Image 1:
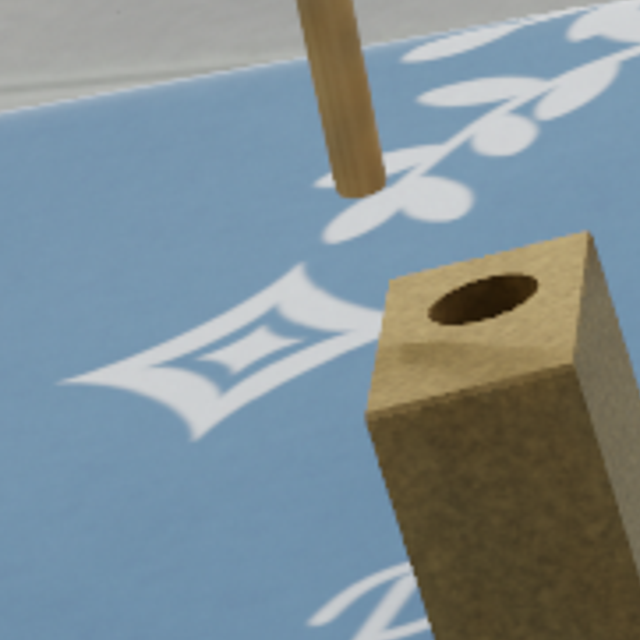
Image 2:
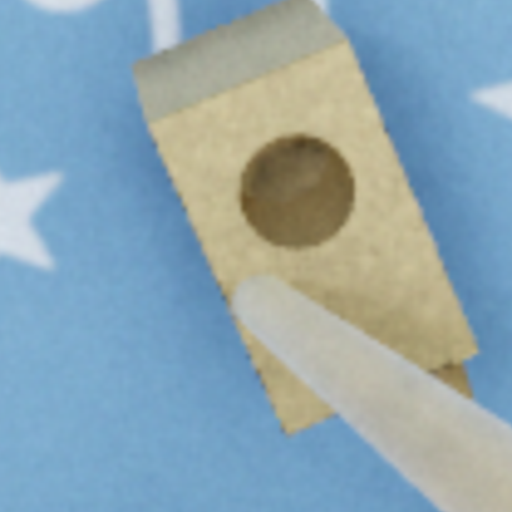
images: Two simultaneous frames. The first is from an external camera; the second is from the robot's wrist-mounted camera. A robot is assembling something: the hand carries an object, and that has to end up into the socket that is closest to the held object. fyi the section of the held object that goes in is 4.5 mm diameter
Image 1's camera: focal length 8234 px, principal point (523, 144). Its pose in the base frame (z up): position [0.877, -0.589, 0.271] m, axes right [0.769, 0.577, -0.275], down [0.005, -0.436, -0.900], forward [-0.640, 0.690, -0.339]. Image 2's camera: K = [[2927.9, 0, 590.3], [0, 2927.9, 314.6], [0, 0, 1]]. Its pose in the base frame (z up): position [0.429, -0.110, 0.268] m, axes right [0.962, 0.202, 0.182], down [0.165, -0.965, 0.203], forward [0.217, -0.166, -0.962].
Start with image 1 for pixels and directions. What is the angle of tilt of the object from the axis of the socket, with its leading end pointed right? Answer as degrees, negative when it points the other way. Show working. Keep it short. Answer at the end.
Leading end at (362, 192)
10 mm back along its center line: (338, 72)
If it were straight, that would be at (326, 77)
The difference has a component of 13.0 px right
At about 12.75 px/mm, that's 13.0 / 12.75 = 1.0 mm
Its tail end leans asin(1.0 / 10) = 6° that way, so its leading end points left
Answer: -6
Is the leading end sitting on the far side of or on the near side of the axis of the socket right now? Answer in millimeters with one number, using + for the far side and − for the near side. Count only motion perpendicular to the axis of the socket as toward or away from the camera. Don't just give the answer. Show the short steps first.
Leading end at (362, 192), socket at (483, 299)
Gap along the axis ≈ 12.8 mm
Pushed straight in, it lands at (408, 336)
Its miss has a component of 13.5 px to the near side
Scale that way ≈ 4.46 px/mm
Offset = 13.5 / 4.46 = 3.0 mm
Answer: -3.0
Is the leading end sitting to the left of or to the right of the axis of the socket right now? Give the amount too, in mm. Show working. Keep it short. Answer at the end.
Leading end at (362, 192), socket at (483, 299)
Gap along the axis ≈ 12.8 mm
Pushed straight in, it lands at (408, 336)
Its miss has a component of 83.0 px left
Scale that way ≈ 12.57 px/mm
Offset = 83.0 / 12.57 = 6.6 mm
Answer: 6.6 mm left
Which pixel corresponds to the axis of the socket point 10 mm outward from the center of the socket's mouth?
(448, 186)
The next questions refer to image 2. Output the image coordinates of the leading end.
(259, 301)
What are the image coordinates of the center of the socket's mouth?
(297, 192)
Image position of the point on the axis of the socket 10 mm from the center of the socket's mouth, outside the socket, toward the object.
(308, 213)
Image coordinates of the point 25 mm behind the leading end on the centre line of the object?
(308, 338)
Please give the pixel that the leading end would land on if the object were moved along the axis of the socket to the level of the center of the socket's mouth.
(248, 269)
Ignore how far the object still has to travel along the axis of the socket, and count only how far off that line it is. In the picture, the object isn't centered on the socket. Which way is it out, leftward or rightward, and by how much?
Leftward, 4.0 mm
